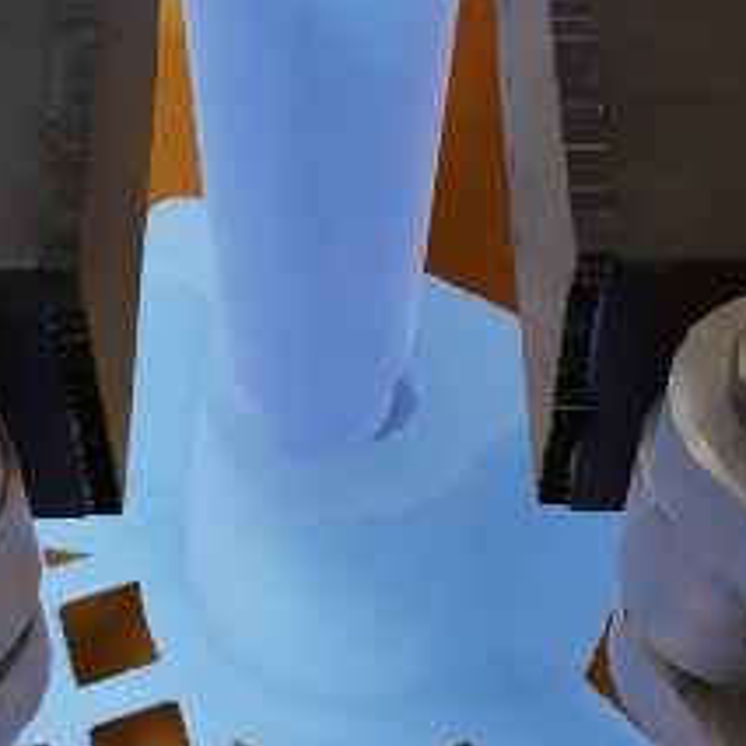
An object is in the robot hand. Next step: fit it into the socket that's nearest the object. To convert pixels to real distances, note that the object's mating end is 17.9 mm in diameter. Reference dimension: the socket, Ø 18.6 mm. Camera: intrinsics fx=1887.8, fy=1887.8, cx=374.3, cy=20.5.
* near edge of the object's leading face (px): (317, 465)

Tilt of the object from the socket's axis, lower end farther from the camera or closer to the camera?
farther

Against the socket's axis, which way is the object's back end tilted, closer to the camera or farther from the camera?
closer
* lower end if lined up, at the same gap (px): (351, 295)

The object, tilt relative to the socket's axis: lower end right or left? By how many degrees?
left, 1°

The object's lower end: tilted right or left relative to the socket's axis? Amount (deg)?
left, 1°
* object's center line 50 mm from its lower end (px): (318, 211)

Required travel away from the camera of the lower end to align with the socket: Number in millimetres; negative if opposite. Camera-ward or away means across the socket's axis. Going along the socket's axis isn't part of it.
12.6

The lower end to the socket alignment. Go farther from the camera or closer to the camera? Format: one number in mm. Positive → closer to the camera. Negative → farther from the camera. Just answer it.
-12.6
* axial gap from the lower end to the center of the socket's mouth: 21.5 mm
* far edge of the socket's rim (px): (350, 314)
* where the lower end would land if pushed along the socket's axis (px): (319, 468)
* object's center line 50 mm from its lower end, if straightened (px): (307, 151)
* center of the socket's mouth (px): (351, 377)

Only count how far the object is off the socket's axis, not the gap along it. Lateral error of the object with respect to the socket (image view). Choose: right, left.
Left
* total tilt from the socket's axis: 8°
